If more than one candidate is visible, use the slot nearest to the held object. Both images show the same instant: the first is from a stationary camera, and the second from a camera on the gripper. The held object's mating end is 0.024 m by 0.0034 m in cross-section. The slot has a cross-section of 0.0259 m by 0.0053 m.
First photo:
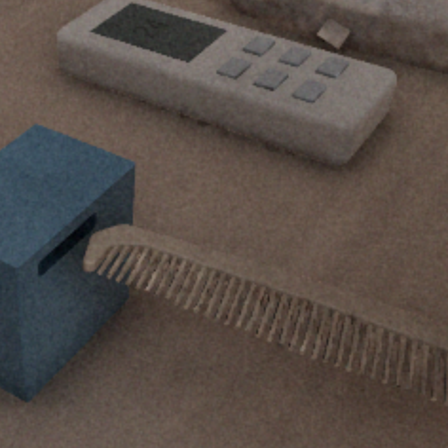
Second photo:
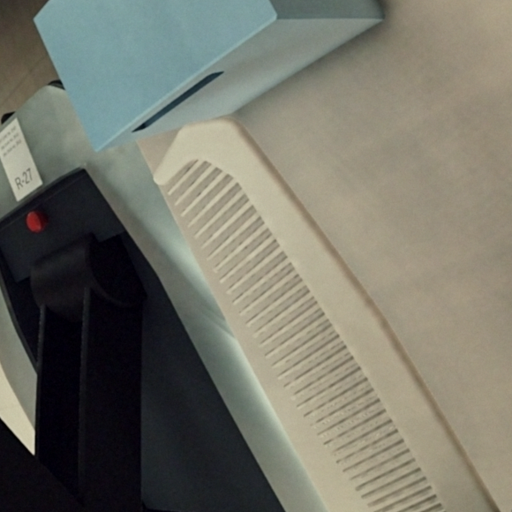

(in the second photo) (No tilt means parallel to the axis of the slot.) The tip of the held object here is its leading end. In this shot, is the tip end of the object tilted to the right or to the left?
It's tilted to the left.
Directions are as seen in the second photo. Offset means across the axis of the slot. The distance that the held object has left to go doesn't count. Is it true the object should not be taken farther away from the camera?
No
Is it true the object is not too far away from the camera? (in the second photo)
Yes
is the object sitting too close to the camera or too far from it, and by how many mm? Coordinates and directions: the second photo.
too close to the camera, 3.7 mm
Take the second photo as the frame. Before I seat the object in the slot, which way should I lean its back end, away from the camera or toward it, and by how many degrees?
Away from the camera, by 3 degrees.
